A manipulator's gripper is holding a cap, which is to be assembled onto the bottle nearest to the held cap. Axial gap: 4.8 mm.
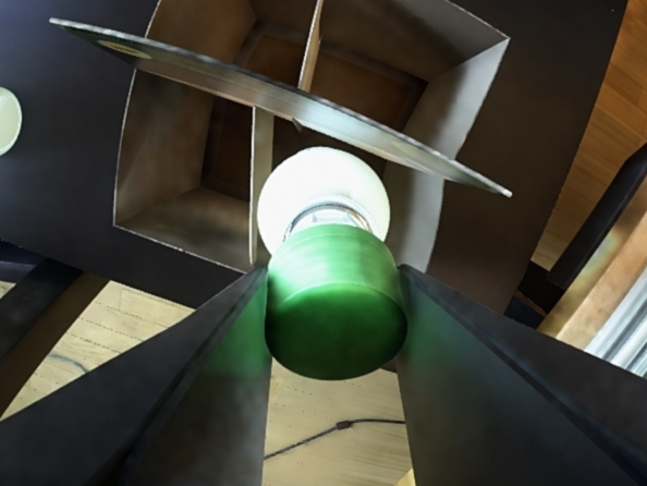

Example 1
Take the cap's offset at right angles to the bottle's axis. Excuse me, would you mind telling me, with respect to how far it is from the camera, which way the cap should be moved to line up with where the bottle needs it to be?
Nearer the camera
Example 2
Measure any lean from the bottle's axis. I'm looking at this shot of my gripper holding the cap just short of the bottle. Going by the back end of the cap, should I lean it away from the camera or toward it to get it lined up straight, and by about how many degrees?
Toward the camera, 22°
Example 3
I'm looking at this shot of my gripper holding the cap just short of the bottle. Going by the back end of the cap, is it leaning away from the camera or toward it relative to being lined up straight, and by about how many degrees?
Away from the camera, 22°
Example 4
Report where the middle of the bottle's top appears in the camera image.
[331, 267]
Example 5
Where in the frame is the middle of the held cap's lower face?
[331, 277]
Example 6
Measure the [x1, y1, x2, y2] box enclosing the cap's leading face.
[267, 223, 395, 323]
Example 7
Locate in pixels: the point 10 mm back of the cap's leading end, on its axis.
[334, 312]
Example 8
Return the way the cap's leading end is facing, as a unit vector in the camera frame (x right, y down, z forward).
[-0.08, -0.68, 0.73]
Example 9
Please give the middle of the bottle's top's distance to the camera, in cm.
9.0 cm
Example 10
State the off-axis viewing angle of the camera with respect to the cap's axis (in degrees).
39 degrees
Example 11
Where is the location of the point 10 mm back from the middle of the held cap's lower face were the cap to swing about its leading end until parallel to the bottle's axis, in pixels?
[334, 294]
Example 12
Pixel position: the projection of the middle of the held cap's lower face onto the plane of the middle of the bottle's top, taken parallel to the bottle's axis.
[330, 270]
